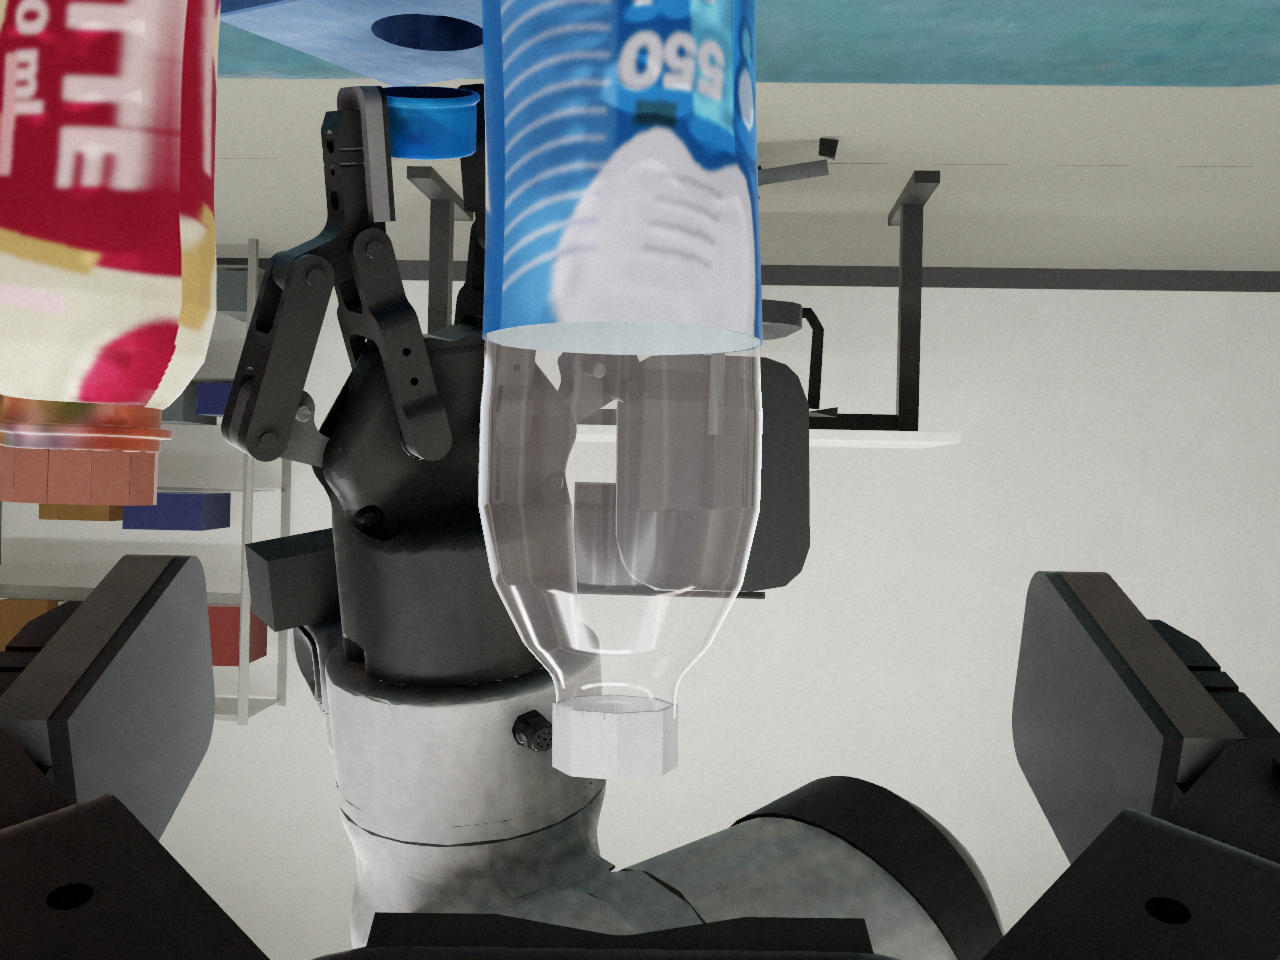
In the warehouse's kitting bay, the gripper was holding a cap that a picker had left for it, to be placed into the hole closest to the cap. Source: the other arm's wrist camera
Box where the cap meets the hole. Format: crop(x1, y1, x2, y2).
crop(320, 0, 540, 220)
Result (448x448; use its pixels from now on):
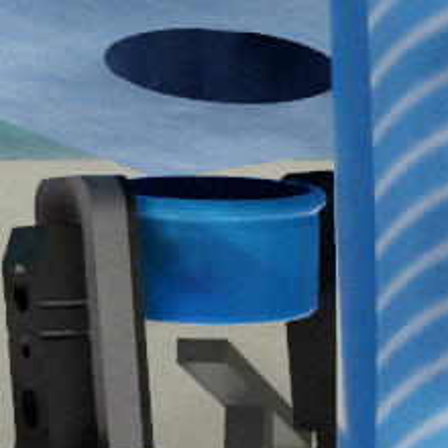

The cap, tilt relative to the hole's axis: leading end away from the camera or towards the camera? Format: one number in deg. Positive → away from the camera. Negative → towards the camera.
-20

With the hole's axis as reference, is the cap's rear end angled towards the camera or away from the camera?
Away

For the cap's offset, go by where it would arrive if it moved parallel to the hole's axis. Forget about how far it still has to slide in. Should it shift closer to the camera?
Yes

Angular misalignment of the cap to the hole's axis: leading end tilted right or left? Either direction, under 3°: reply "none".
none

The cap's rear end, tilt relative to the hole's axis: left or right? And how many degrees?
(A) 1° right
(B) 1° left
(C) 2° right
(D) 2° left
C

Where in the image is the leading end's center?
(211, 185)

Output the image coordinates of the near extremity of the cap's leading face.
(213, 197)

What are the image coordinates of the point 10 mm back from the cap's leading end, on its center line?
(213, 257)

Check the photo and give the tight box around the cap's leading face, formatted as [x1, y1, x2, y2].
[96, 174, 326, 197]

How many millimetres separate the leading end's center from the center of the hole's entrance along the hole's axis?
16.2 mm

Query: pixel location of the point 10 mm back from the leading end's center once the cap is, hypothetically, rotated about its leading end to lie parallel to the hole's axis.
(210, 255)

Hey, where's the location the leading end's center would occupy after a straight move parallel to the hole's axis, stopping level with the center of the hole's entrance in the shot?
(214, 72)

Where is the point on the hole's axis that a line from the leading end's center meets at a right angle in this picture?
(221, 181)
